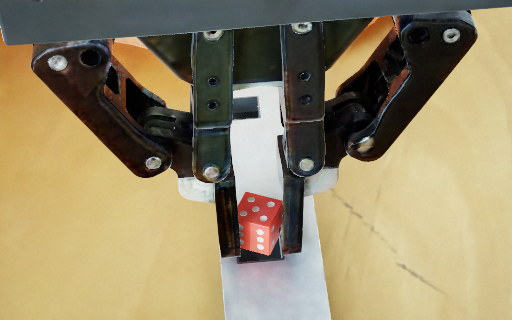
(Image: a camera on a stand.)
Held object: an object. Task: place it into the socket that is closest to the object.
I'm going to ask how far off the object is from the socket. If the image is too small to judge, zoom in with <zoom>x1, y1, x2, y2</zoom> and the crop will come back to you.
<zoom>200, 200, 300, 300</zoom>
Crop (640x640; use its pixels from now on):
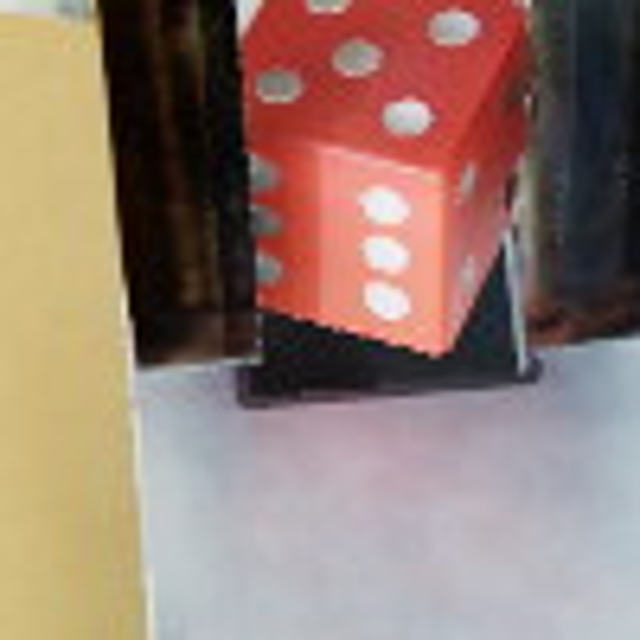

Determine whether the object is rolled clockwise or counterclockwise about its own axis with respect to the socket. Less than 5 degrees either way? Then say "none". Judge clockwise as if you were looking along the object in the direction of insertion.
Clockwise

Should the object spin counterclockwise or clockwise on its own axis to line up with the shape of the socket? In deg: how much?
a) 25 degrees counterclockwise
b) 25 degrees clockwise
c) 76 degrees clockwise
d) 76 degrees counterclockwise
a

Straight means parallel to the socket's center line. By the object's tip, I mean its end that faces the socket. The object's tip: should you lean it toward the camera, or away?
away

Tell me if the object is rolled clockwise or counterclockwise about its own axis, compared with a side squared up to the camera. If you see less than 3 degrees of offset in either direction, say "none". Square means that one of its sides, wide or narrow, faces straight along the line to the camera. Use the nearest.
Clockwise

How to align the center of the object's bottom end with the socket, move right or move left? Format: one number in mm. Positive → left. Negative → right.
0

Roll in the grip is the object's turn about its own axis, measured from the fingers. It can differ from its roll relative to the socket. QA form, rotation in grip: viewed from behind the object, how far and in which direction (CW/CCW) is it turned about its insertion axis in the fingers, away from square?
26° CW

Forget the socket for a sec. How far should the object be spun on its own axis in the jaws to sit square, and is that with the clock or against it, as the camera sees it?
26 degrees against the clock
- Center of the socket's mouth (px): (377, 271)
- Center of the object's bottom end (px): (369, 240)
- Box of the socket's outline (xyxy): [229, 148, 528, 398]
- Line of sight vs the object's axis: 44 degrees
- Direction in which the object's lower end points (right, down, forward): [0.01, 0.74, 0.67]
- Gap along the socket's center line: 3 mm
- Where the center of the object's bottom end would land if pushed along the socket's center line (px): (371, 271)
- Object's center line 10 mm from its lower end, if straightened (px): (363, 133)
